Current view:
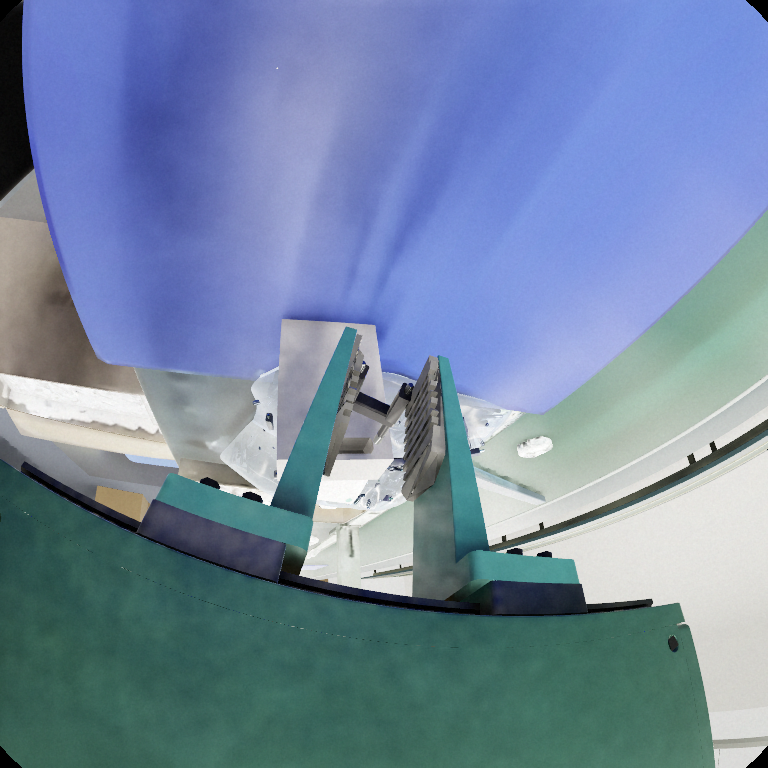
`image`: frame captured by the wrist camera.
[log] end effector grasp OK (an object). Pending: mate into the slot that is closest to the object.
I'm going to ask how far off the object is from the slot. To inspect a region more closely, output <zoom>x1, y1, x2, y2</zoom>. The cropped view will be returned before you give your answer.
<zoom>290, 350, 420, 480</zoom>
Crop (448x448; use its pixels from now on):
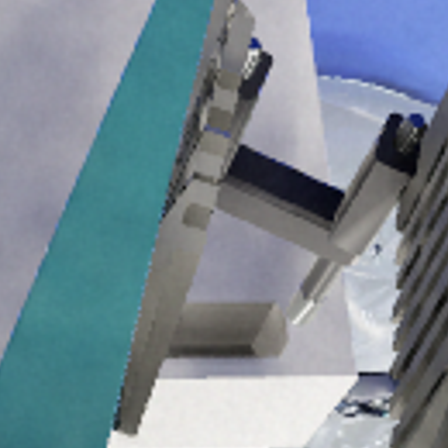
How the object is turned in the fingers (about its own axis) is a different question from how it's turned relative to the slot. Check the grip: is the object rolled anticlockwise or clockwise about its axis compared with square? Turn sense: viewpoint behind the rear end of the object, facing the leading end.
Clockwise
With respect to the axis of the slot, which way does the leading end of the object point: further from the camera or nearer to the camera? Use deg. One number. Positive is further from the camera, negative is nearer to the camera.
-1.5
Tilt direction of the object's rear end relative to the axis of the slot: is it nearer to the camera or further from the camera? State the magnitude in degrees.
1.5° further
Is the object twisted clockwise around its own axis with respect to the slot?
Yes
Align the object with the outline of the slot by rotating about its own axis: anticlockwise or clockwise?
Anticlockwise
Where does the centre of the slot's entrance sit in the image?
(196, 329)
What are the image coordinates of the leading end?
(234, 288)
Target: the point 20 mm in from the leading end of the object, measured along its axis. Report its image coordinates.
(268, 218)
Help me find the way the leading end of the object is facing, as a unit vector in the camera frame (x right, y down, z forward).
[-0.27, 0.54, 0.80]
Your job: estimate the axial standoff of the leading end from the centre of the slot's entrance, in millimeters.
16.4
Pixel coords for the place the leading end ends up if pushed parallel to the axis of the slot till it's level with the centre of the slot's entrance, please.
(213, 334)
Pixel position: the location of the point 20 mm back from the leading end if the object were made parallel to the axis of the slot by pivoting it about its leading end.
(266, 220)
